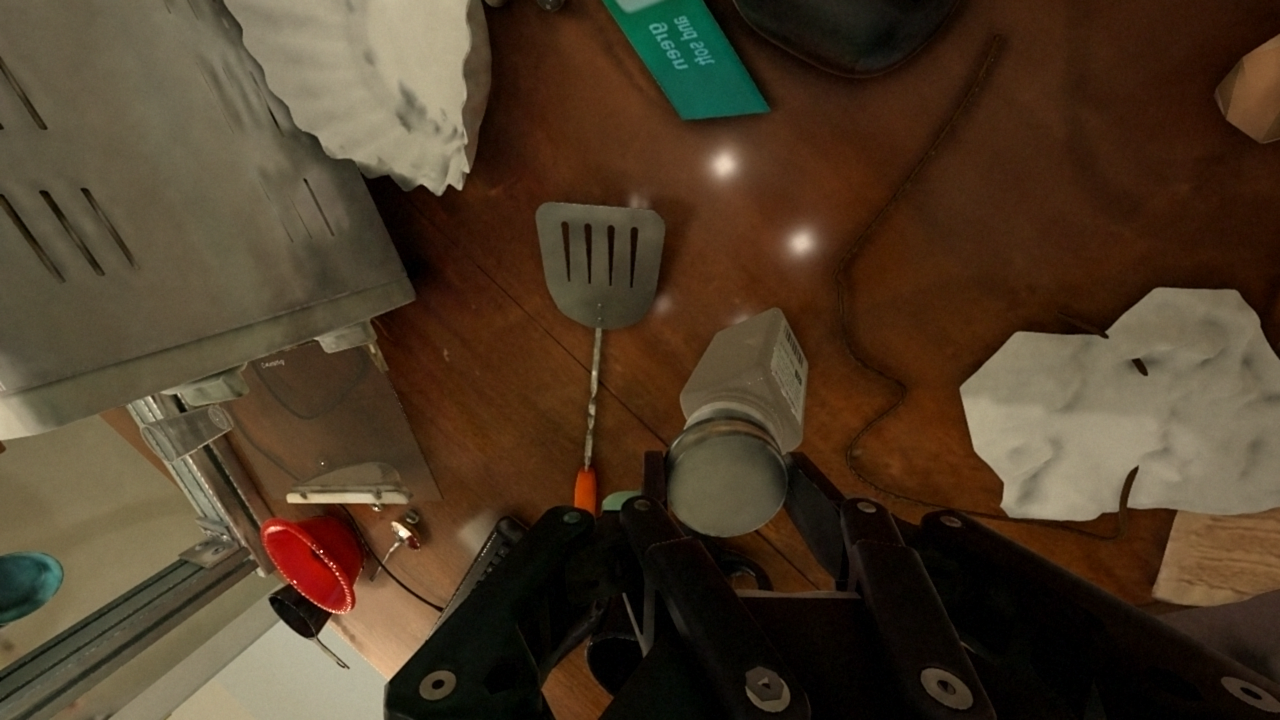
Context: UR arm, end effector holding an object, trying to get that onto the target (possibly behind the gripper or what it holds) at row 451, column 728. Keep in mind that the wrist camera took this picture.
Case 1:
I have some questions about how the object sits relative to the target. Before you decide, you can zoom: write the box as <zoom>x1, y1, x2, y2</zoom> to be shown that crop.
<zoom>620, 370, 800, 550</zoom>
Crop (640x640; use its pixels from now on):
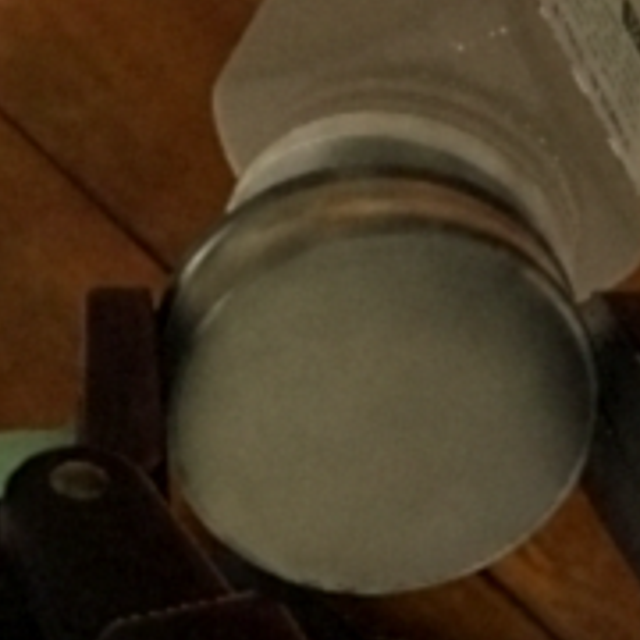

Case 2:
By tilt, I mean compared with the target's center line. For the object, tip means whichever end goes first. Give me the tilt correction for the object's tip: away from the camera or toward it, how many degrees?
Toward the camera, 10°

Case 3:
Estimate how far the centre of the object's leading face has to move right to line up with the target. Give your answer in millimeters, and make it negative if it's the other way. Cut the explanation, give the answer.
0.4

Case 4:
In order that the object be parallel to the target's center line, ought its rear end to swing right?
no

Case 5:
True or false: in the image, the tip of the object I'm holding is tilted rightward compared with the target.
False
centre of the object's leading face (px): (362, 353)
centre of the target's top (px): (386, 289)
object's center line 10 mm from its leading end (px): (380, 411)
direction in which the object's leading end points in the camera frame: [0.01, -0.32, 0.95]
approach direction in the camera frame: [0.35, -0.41, 0.84]
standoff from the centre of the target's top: 11.6 mm
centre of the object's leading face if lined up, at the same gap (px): (366, 354)
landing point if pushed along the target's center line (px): (382, 288)
